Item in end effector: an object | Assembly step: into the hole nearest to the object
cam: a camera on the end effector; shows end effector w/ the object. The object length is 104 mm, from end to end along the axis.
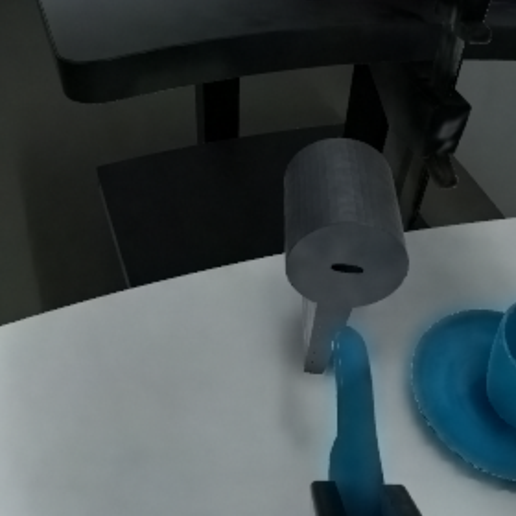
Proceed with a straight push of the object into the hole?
No. Swing the object's tail end 6.8° away from the viewer, pivoting on its leading end. Shift the object 1.7 mm to the right and 5.1 mm away from the viewer. Then slide it straight in.
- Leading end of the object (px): x=347, y=328
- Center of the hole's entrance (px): x=347, y=268
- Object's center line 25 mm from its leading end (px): x=352, y=382
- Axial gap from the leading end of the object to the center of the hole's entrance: 33.7 mm
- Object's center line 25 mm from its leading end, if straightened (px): x=351, y=388
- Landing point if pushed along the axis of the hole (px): x=342, y=259
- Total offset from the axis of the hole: 5.3 mm
